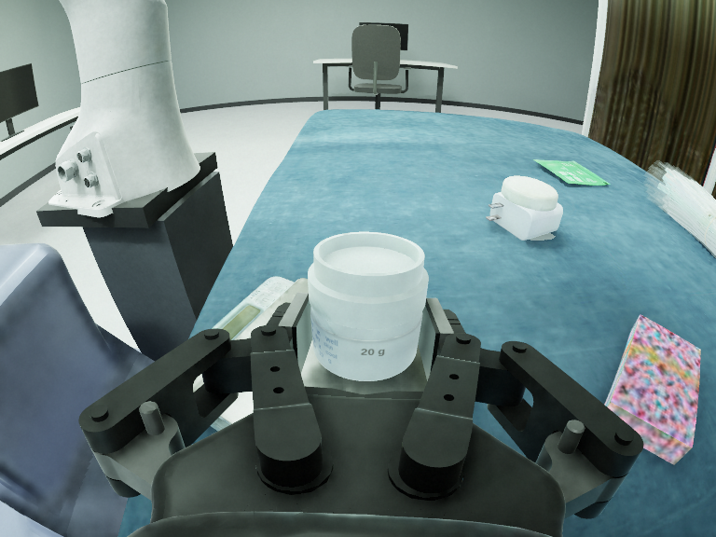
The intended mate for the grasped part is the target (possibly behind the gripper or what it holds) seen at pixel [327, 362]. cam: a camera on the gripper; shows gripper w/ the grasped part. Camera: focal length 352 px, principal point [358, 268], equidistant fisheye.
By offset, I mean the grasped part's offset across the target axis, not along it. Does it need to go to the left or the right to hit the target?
left
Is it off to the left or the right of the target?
right
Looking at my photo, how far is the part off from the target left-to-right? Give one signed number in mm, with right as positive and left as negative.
+17.7 mm
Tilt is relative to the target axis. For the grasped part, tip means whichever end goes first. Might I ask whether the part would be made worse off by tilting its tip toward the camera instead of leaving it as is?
Yes
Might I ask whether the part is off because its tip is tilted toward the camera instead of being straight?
Yes
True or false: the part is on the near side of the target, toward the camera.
False
